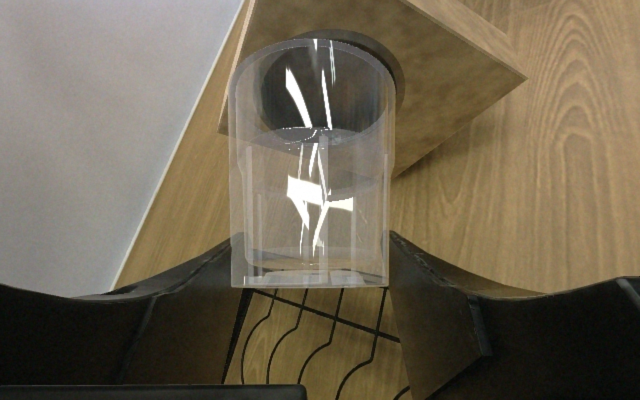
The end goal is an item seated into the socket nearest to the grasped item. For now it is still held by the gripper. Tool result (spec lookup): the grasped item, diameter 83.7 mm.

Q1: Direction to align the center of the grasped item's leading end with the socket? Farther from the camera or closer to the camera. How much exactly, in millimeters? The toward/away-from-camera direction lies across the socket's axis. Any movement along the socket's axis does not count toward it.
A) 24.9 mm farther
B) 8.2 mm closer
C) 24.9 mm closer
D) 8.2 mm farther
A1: A
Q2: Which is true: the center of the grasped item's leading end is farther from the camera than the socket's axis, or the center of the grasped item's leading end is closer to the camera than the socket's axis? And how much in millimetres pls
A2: 24.9 mm closer
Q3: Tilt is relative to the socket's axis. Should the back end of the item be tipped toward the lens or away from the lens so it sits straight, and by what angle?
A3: Toward the lens, 10°
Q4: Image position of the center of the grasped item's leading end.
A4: (312, 106)
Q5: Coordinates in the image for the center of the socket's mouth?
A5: (328, 102)
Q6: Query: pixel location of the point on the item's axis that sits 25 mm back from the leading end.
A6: (312, 149)
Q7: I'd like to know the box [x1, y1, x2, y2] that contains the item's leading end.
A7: [228, 38, 394, 145]
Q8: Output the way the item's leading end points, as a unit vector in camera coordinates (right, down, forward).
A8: [-0.01, -0.95, 0.31]
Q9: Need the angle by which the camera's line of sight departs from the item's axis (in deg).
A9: 54
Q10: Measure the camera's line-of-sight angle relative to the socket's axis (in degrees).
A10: 43
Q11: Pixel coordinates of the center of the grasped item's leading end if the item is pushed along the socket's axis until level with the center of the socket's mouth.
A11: (312, 69)
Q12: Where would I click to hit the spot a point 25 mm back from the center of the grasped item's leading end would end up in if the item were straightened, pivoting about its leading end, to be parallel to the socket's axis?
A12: (312, 144)
